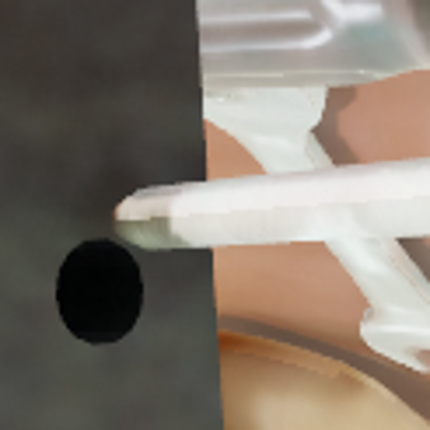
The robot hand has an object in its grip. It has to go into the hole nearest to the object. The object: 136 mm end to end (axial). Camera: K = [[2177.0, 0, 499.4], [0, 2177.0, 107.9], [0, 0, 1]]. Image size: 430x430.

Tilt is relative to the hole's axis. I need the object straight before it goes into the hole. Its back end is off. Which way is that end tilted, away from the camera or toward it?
Toward the camera.
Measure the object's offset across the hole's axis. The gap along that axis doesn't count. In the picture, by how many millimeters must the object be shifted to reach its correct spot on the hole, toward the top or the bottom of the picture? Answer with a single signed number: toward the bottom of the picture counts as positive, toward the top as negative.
+5.2 mm
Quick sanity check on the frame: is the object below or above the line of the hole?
Above
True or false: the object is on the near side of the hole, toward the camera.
False
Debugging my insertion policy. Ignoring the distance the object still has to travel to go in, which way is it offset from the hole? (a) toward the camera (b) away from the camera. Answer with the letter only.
b
